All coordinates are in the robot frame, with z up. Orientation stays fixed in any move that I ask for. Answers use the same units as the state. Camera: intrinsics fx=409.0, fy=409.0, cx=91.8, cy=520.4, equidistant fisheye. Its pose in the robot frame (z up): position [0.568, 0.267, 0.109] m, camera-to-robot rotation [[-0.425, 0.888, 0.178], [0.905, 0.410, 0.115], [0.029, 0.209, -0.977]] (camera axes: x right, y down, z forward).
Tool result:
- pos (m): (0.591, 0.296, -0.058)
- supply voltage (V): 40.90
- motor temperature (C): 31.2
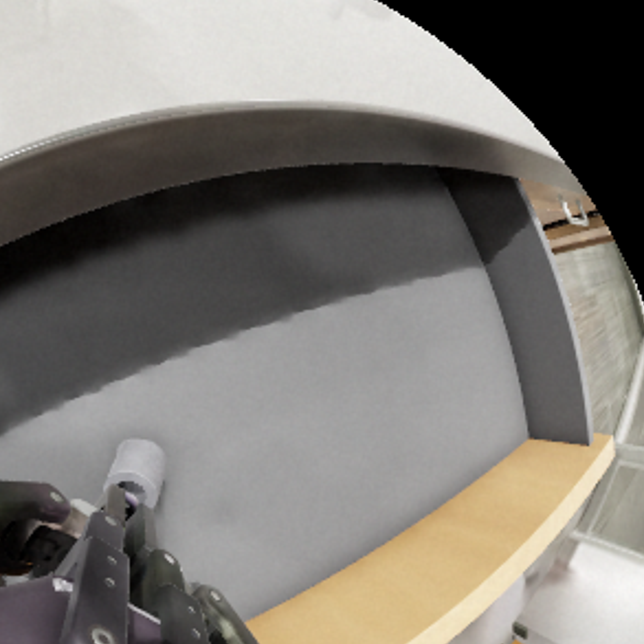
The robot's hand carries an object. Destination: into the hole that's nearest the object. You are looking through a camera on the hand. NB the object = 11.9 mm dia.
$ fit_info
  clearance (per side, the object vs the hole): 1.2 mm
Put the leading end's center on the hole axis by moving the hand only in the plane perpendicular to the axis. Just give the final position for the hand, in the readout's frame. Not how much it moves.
(0.590, 0.297, -0.057)
